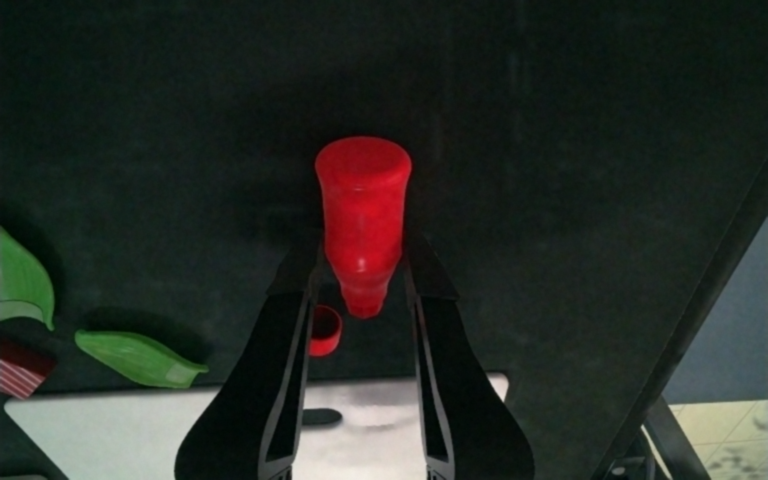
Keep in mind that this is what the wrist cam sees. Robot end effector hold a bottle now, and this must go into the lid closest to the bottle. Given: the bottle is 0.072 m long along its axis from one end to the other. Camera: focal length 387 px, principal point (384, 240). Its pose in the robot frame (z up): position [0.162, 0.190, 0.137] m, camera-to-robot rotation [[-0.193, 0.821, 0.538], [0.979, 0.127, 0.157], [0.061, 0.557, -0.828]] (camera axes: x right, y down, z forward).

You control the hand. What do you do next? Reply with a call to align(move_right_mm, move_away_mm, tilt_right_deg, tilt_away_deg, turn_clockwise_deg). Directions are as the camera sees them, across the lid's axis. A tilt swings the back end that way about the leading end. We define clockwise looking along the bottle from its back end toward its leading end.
align(-17.7, -2.1, 10, 1, 0)
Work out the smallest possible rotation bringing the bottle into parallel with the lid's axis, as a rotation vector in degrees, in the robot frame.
[-1, 1, -10]
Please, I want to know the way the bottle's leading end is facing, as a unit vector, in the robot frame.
[0.98, 0.17, -0.11]
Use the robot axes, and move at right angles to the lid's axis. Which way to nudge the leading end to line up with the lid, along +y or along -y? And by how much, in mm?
-y, 18 mm
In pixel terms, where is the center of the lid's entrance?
(319, 322)
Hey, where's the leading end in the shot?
(364, 304)
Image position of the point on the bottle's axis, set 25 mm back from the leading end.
(364, 262)
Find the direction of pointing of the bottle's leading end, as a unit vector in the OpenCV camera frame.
[-0.03, 0.76, 0.65]
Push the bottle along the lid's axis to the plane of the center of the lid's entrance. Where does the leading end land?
(358, 325)
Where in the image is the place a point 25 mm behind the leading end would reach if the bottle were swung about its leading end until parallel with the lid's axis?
(374, 263)
